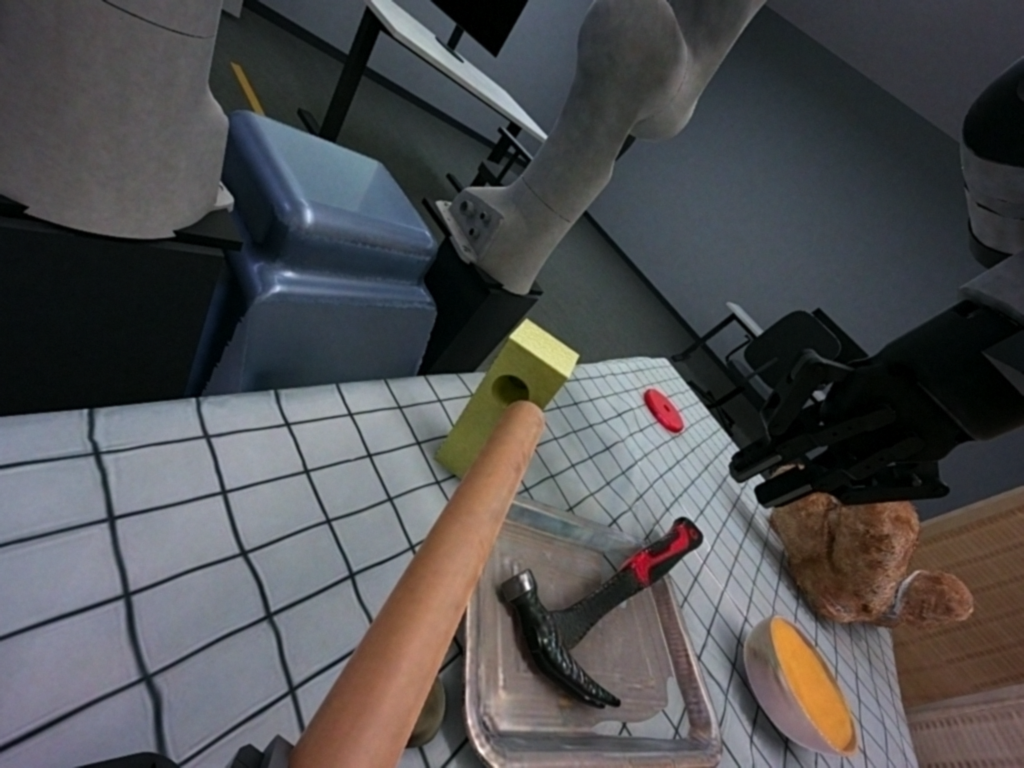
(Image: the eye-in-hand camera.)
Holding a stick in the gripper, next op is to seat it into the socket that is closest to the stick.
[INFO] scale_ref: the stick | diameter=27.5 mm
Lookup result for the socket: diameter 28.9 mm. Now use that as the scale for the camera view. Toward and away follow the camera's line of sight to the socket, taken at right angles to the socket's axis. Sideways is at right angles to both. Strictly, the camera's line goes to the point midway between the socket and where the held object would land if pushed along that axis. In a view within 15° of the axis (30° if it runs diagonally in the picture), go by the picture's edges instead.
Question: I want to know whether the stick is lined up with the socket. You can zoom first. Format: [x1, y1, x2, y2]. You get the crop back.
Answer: [420, 300, 630, 510]
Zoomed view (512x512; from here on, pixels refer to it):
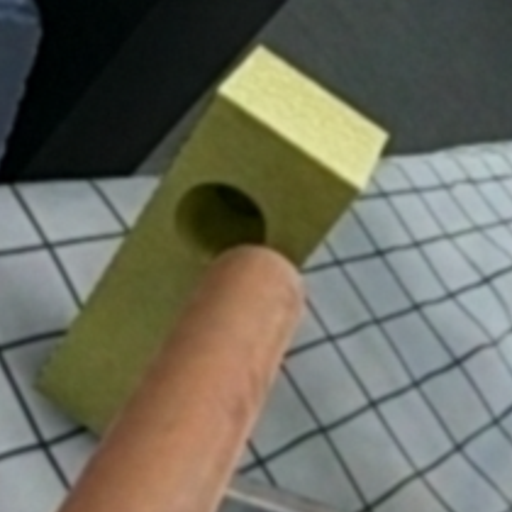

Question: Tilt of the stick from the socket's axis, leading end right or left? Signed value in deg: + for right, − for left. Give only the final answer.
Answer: -0.8

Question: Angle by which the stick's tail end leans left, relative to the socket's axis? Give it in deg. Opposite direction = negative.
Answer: -0.8

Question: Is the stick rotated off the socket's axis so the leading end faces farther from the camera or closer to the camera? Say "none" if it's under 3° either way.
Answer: none

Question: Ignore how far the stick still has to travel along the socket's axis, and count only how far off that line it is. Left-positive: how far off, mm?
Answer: -18.1 mm

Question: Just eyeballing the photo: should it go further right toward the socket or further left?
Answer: It should go further left.
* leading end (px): (256, 287)
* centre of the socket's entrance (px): (219, 226)
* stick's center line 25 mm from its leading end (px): (229, 340)
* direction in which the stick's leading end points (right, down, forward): [0.30, -0.45, 0.84]
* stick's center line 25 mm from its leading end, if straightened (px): (228, 338)
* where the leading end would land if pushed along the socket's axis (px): (282, 241)
